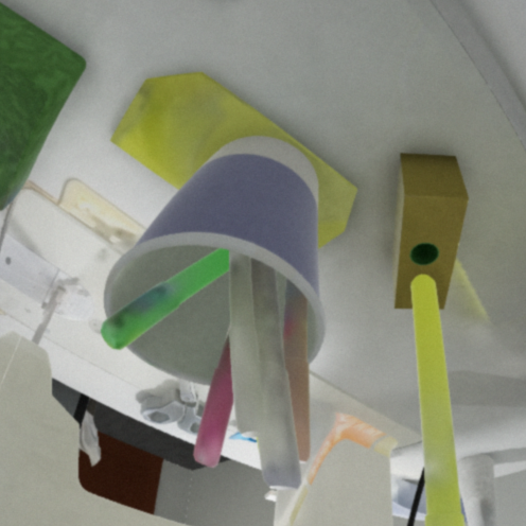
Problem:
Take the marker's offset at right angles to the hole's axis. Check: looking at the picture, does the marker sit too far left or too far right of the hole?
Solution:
Too far left

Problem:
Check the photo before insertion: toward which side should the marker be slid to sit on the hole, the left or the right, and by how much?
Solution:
The right, 2.4 mm

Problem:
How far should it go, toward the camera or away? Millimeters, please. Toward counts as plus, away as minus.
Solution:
-4.3 mm

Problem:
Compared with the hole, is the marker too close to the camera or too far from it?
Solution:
Too close

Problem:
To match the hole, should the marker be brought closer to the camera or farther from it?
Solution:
Farther
